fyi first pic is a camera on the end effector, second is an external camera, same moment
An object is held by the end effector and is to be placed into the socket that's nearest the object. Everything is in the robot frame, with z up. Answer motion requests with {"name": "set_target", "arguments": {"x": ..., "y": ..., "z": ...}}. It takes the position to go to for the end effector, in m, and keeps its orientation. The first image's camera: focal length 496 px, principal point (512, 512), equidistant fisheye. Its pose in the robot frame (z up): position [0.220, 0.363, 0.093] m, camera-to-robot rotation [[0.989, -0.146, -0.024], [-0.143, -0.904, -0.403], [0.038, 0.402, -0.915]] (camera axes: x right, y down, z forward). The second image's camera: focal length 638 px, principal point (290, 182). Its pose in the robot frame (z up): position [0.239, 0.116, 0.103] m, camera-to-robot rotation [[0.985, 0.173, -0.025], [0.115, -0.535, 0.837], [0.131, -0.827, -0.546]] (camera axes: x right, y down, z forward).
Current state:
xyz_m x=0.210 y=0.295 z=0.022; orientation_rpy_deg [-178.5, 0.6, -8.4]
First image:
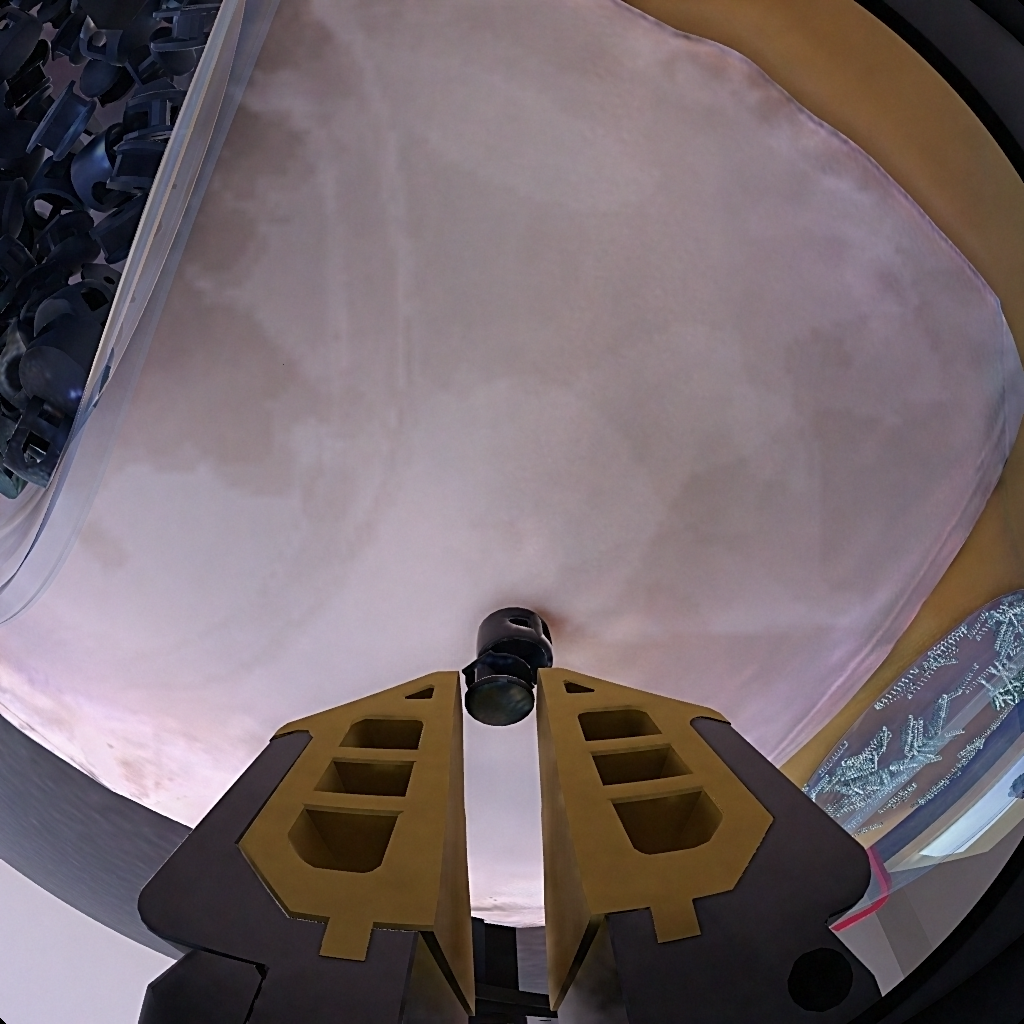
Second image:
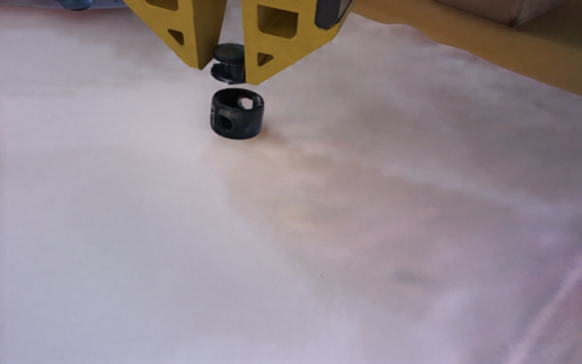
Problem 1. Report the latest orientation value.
[-178.5, 0.6, -8.4]

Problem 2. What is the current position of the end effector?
x=0.210 y=0.295 z=0.022

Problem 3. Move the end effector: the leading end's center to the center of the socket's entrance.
{"name": "set_target", "arguments": {"x": 0.213, "y": 0.292, "z": 0.016}}
